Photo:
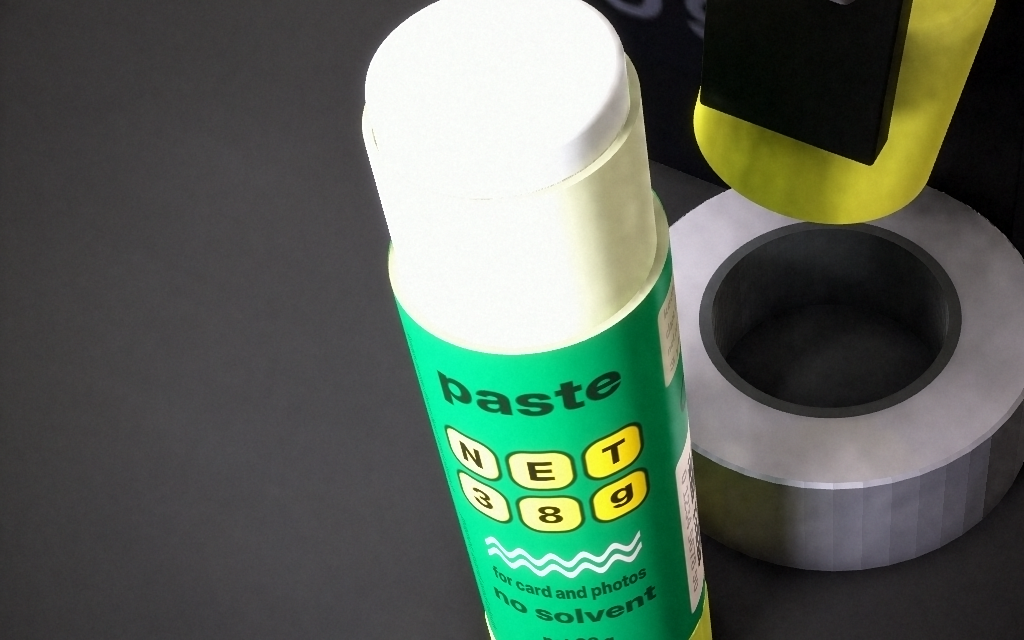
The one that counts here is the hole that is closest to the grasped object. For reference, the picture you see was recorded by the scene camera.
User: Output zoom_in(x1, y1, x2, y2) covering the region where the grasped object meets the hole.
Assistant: zoom_in(484, 0, 1024, 540)
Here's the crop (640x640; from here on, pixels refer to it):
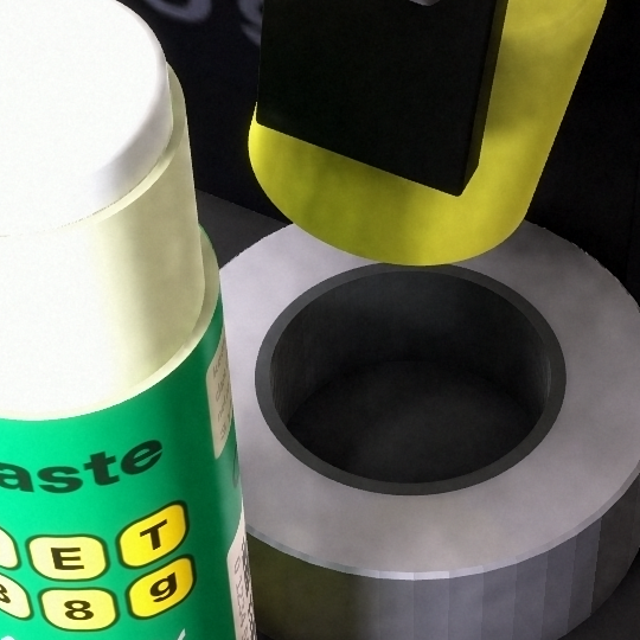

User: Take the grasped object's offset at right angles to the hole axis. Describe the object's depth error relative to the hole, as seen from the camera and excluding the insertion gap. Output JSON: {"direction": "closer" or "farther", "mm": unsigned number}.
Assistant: {"direction": "closer", "mm": 2.3}

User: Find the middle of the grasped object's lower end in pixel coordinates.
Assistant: [389, 162]

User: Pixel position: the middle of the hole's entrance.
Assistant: [408, 372]

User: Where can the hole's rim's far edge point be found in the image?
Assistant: [407, 270]

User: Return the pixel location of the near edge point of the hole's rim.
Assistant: [409, 483]

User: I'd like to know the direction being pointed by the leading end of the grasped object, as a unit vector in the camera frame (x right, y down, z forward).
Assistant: [-0.10, 0.64, 0.76]

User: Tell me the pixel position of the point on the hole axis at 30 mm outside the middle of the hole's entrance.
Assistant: [408, 198]

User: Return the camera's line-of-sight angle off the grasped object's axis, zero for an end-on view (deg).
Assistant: 48°

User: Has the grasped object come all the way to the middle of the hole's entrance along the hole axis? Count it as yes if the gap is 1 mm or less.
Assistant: no

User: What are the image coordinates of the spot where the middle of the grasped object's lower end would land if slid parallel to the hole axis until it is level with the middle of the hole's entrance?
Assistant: [392, 387]

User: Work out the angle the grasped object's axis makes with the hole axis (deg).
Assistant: 13°
